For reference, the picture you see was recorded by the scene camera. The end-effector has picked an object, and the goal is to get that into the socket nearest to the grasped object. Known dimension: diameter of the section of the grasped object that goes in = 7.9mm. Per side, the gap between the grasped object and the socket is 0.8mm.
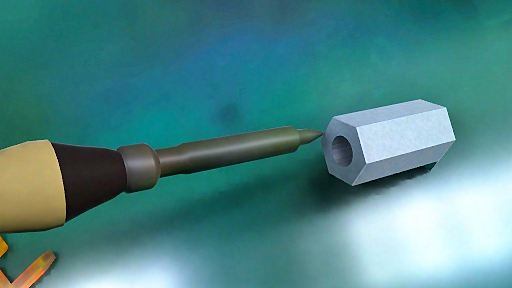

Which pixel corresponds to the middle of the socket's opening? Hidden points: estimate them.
[341, 151]

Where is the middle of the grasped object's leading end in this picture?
[322, 133]

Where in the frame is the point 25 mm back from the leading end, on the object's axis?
[253, 146]

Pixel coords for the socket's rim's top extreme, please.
[338, 135]

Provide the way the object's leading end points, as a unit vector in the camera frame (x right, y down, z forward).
[0.83, -0.15, 0.53]

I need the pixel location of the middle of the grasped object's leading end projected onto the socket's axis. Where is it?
[338, 152]

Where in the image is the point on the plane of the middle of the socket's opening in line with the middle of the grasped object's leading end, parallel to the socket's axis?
[325, 132]

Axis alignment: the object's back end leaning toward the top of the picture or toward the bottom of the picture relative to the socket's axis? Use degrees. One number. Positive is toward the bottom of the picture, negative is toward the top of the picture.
-1

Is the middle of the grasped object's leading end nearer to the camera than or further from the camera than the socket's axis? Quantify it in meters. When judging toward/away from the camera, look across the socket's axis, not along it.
0.0055 m further

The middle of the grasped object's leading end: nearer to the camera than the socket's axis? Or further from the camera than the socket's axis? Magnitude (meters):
0.0055 m further

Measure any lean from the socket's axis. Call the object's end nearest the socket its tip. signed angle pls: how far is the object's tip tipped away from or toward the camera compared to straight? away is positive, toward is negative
+3°

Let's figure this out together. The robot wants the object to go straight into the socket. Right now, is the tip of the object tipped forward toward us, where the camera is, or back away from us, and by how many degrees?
Back away from us, 3 degrees.

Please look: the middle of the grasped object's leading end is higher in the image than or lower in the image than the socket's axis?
Higher

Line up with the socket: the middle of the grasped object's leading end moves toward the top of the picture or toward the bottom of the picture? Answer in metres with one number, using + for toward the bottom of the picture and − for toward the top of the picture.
0.0066
